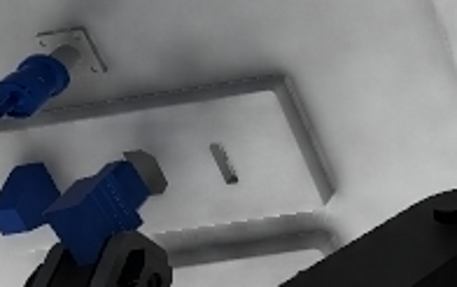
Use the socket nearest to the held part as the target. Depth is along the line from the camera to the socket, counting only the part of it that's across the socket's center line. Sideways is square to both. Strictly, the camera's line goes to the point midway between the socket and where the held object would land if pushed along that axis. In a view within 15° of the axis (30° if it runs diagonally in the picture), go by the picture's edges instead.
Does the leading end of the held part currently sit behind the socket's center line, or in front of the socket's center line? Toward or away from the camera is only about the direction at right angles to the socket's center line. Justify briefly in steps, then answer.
Leading end at (130, 180), socket at (147, 172)
Gap along the axis ≈ 8.3 mm
Pushed straight in, it lands at (145, 164)
Its miss has a component of 6.6 px toward the viewer
Scale that way ≈ 2.31 px/mm
Offset = 6.6 / 2.31 = 2.9 mm
Answer: in front
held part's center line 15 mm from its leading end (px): (100, 211)
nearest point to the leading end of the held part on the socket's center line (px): (131, 189)
